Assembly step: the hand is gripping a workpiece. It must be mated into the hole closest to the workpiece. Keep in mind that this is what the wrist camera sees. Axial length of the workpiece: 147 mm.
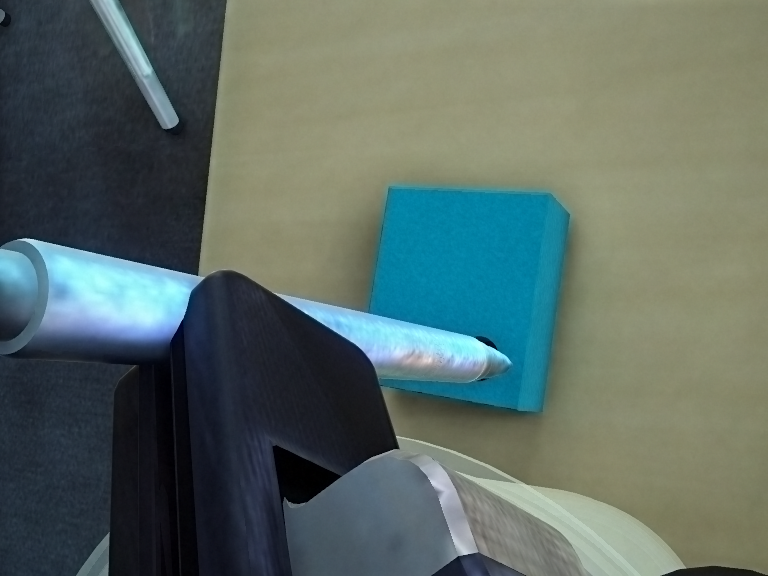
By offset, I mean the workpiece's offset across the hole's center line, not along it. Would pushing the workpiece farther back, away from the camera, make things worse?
No
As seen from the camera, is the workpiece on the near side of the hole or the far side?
near
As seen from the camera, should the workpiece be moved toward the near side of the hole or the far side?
far
